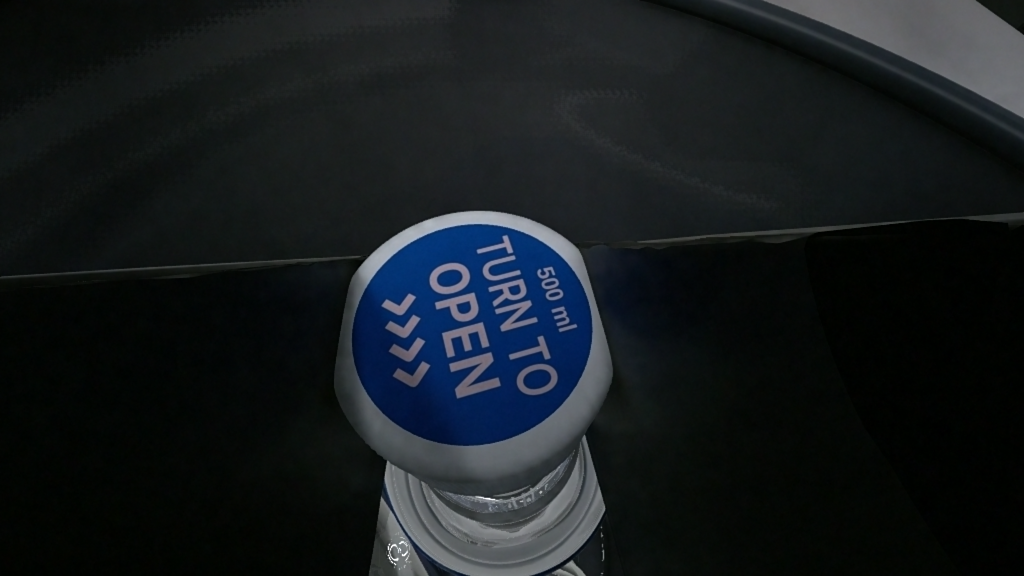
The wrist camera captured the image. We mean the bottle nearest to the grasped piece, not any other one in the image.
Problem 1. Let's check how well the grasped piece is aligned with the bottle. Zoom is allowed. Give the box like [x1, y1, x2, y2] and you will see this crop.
[270, 216, 630, 576]
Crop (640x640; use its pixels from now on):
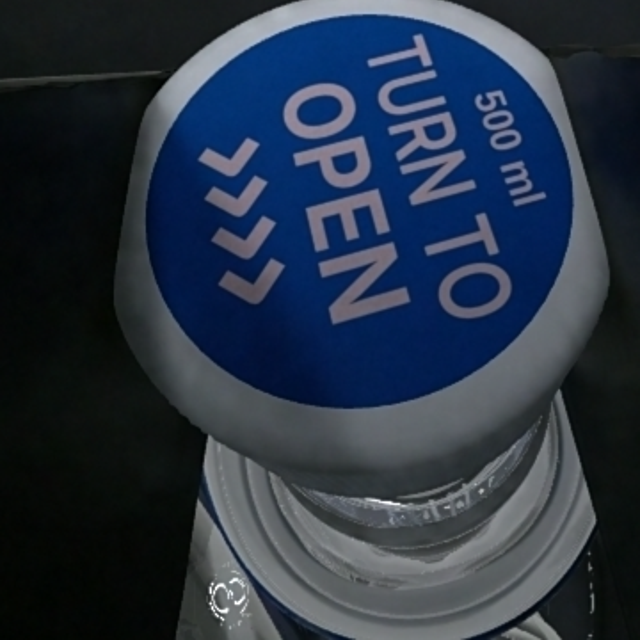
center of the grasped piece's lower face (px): (379, 273)
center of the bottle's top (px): (398, 352)
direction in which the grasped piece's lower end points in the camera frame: [0.01, 0.48, 0.88]
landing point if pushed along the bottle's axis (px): (386, 302)

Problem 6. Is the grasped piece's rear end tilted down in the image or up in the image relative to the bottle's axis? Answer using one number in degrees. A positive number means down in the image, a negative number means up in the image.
-3

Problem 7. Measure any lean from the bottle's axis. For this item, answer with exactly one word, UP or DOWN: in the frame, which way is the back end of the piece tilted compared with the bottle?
UP

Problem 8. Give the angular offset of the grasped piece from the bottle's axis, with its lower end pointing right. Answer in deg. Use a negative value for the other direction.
1

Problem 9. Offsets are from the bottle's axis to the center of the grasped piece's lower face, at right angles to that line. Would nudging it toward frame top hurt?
Yes
